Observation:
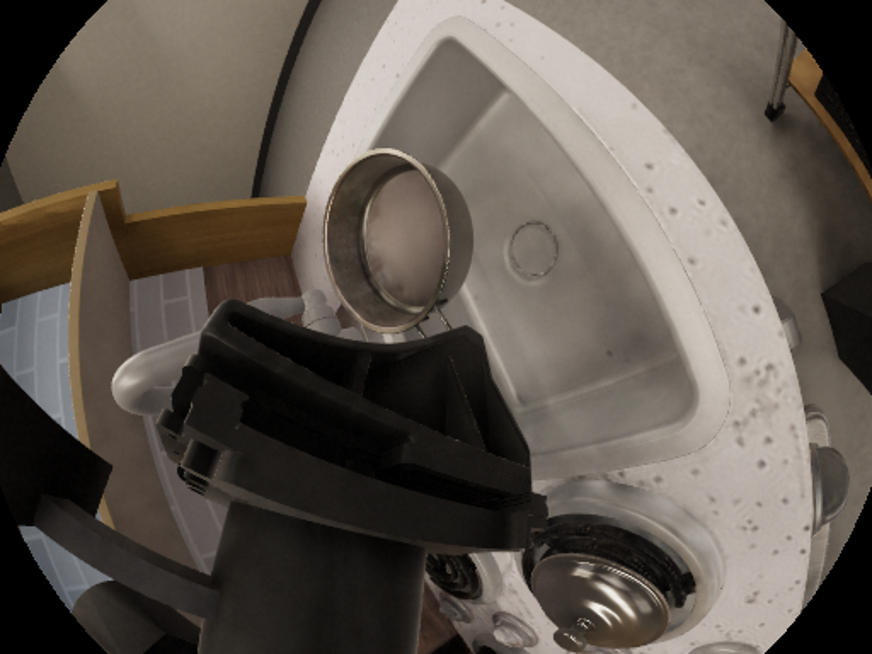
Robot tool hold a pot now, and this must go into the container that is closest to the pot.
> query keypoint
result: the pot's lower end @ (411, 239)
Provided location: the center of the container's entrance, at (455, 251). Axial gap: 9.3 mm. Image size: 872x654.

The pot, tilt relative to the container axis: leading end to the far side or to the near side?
far side
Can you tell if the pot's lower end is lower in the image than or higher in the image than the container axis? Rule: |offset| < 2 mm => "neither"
higher
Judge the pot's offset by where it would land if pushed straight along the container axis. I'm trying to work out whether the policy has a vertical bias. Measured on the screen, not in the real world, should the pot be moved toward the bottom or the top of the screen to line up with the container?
Bottom
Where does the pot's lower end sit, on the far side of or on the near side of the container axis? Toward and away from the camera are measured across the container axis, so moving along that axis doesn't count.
far side
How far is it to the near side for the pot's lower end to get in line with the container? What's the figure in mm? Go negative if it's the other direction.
26.4
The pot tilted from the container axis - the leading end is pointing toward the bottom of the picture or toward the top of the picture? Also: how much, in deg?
1 degree up
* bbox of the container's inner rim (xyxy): [345, 28, 703, 468]
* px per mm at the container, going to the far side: 1.3
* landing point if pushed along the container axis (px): (423, 239)
